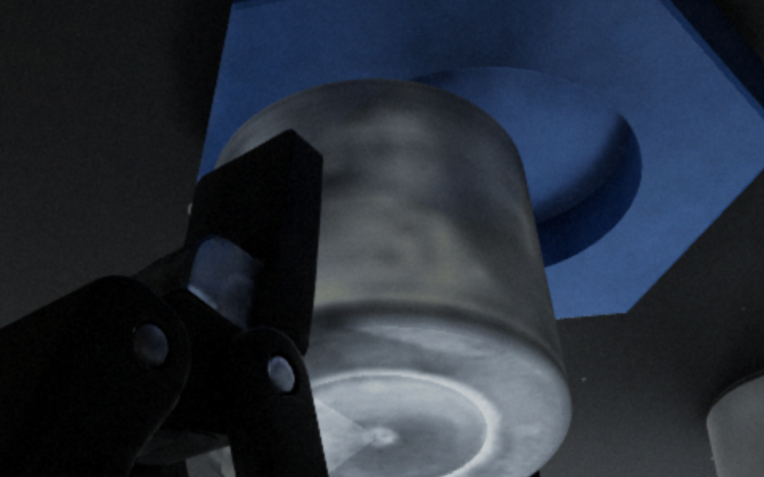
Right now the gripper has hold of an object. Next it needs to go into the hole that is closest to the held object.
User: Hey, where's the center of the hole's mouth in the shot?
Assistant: (463, 186)
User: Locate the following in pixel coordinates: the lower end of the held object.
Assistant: (355, 203)
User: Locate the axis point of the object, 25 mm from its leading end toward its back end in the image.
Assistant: (358, 306)
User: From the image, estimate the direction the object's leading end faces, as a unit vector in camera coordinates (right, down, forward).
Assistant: [0.01, -0.73, 0.69]
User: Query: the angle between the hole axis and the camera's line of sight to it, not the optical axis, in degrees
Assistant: 48
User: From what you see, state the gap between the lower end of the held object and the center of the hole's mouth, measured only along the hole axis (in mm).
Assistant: 6.1
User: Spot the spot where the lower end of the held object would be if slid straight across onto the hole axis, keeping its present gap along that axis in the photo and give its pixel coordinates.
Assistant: (464, 210)
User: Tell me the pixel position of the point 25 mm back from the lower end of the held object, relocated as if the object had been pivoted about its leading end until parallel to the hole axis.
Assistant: (347, 312)
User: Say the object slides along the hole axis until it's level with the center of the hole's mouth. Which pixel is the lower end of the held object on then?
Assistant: (357, 179)
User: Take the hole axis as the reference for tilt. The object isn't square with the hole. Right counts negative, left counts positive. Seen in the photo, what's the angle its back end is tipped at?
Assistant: -4°
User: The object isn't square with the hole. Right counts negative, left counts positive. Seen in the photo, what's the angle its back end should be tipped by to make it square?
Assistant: 4°
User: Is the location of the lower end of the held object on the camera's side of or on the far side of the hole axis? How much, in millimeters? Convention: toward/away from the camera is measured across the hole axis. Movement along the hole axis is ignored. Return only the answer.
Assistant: 1.7 mm to the camera's side
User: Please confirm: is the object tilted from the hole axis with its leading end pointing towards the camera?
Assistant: No
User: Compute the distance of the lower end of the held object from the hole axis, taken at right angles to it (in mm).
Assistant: 20.6
